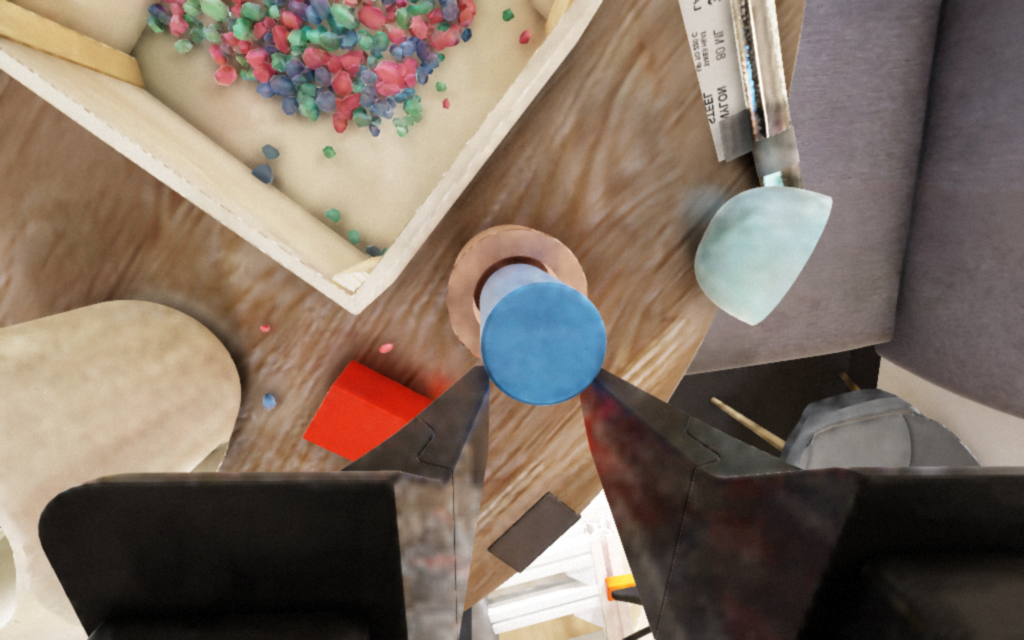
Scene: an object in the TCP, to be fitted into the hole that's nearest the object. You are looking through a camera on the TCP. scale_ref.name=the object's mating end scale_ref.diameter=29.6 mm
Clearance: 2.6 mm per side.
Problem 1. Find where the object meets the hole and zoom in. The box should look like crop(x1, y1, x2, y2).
crop(440, 230, 650, 440)
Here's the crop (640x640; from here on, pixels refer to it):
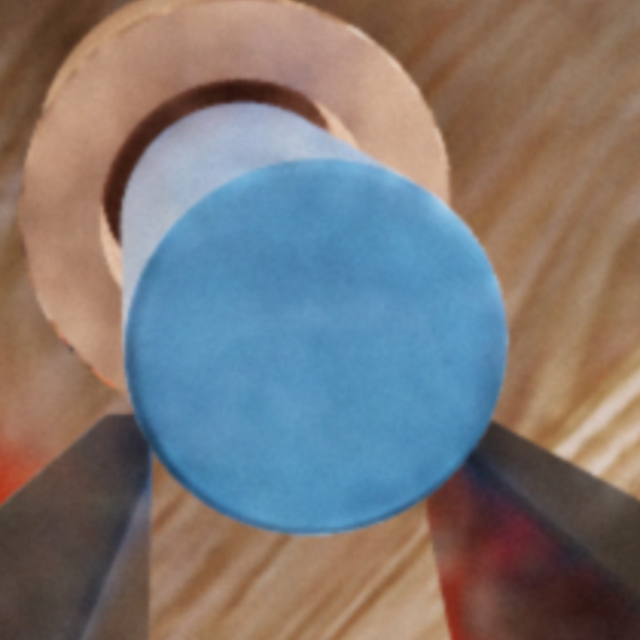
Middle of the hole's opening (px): (239, 218)
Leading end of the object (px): (241, 223)
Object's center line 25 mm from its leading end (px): (266, 262)
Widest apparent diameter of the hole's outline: 277 px
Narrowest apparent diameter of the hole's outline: 268 px
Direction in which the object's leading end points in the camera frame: [-0.08, -0.20, 0.98]
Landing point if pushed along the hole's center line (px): (237, 215)
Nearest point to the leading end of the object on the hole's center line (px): (242, 226)

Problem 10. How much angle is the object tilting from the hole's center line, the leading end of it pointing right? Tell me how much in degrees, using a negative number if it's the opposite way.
0

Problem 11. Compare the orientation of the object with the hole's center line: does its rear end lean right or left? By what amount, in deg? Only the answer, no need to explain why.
0°

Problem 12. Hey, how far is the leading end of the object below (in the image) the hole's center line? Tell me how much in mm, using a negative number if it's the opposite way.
-0.4

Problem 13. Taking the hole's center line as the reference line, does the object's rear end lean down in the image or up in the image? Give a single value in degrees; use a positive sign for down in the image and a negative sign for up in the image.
-3

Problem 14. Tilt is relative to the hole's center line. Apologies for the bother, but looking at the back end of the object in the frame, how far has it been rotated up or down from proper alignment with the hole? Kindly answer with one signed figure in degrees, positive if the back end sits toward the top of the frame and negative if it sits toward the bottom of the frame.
+3°
